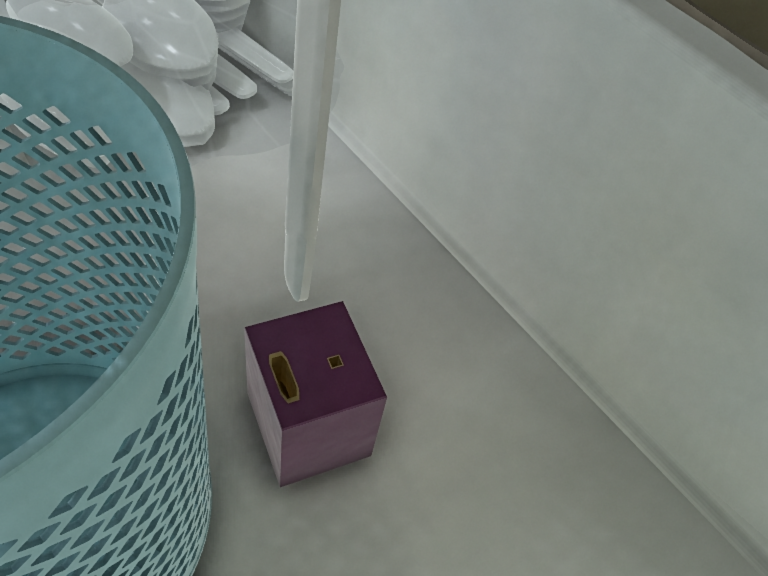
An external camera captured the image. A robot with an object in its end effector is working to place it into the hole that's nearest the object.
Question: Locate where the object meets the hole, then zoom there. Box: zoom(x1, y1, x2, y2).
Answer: zoom(80, 130, 500, 550)
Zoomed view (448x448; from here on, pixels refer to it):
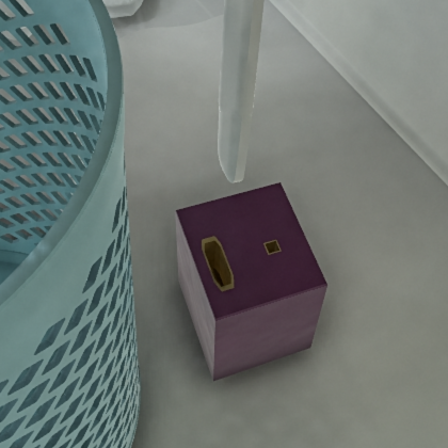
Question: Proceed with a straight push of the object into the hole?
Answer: No. Tilt the object's rear end 13 deg to the near side, pivoting on its lower end. Move the object 2 mm left and 1 mm to the far side. Then guide it straight in.
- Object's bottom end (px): (229, 174)
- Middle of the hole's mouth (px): (217, 263)
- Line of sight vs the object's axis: 50 deg
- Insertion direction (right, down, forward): [-0.13, 0.59, 0.79]
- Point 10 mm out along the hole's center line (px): (218, 239)
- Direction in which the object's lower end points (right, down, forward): [-0.14, 0.76, 0.63]
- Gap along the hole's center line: 35 mm
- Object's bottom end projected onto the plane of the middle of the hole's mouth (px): (225, 267)
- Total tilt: 14 deg
